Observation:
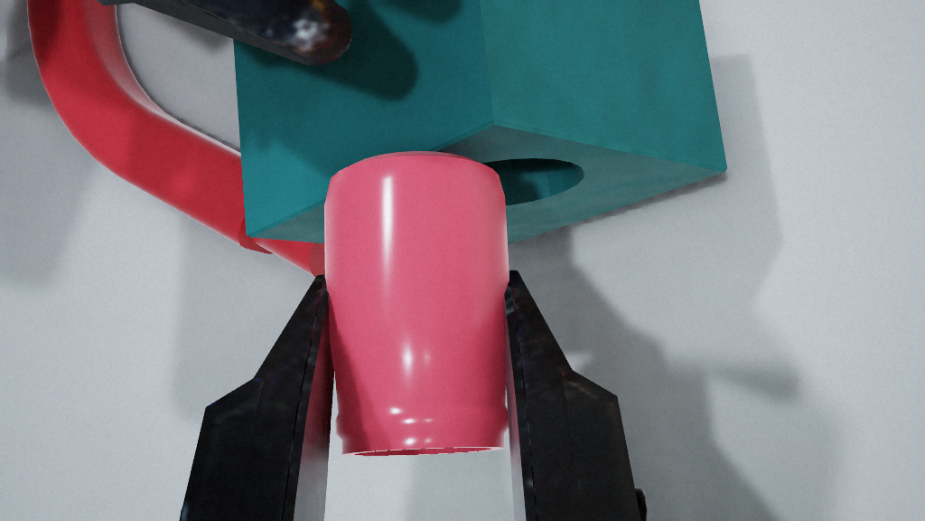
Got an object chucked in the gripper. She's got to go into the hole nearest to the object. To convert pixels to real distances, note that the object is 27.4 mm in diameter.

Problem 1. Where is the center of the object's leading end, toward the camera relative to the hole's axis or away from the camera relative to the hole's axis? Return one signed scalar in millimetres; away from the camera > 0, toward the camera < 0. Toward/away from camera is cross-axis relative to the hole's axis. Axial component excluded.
-18.0
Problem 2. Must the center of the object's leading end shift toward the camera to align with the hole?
no
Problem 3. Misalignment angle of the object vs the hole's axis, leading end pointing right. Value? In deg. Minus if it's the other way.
4
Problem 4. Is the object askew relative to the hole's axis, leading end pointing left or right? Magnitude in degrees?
right, 4°
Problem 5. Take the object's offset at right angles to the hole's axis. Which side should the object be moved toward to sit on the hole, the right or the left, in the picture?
right
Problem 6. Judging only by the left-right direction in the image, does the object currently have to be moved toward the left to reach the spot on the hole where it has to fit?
No
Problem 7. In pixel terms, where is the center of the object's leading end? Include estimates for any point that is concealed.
x=414, y=173
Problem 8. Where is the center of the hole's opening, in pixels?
x=501, y=185
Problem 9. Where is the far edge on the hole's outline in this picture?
x=500, y=206
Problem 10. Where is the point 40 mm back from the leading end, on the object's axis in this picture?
x=423, y=437
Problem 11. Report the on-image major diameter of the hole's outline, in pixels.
169 px
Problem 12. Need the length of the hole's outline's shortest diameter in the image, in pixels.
46 px
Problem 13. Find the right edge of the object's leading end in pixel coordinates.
x=499, y=169
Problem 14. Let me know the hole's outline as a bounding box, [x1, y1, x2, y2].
[417, 158, 585, 208]
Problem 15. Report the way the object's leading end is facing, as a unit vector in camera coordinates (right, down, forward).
[-0.04, -0.97, 0.22]
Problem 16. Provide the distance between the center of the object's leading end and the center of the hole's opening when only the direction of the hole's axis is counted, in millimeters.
1.7 mm
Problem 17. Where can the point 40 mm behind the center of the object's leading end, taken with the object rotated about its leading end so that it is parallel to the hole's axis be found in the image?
x=441, y=436
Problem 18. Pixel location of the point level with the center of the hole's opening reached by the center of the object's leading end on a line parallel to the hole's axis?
x=413, y=163
